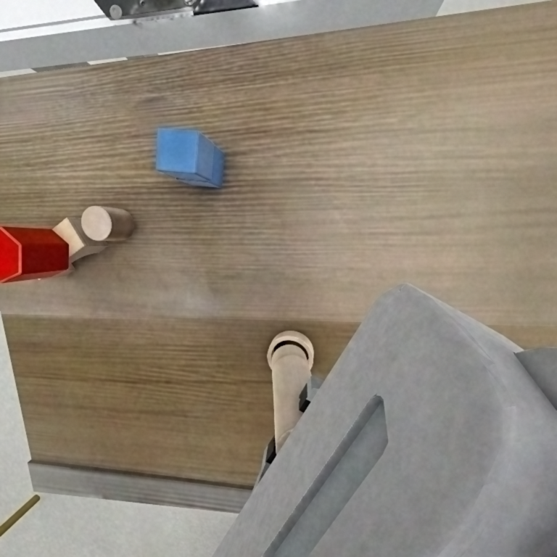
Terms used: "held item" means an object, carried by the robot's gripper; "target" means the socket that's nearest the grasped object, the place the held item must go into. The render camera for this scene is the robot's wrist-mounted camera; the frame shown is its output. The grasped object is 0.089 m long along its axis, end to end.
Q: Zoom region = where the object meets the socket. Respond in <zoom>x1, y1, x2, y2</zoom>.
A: <zoom>230, 310, 350, 430</zoom>
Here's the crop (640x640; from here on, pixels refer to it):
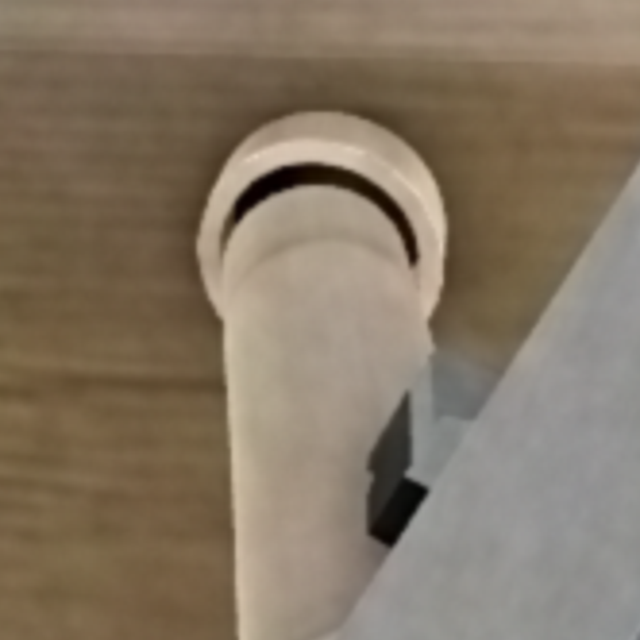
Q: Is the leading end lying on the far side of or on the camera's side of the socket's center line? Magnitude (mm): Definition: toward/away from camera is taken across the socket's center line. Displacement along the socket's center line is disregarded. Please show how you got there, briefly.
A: Leading end at (314, 268), socket at (318, 258)
Gap along the axis ≈ 7.5 mm
Pushed straight in, it lands at (320, 247)
Its miss has a component of 10.9 px towards the camera
Scale that way ≈ 5.71 px/mm
Offset = 10.9 / 5.71 = 1.9 mm
Answer: camera's side, 1.9 mm
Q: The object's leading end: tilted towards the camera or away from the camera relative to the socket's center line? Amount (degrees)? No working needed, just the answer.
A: towards, 2°
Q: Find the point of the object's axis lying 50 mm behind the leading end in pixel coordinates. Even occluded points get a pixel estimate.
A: (347, 480)
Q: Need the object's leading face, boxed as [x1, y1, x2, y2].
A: [222, 183, 406, 351]
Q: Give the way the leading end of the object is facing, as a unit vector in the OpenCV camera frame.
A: [-0.04, -0.24, 0.97]
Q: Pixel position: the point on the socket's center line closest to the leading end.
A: (313, 279)
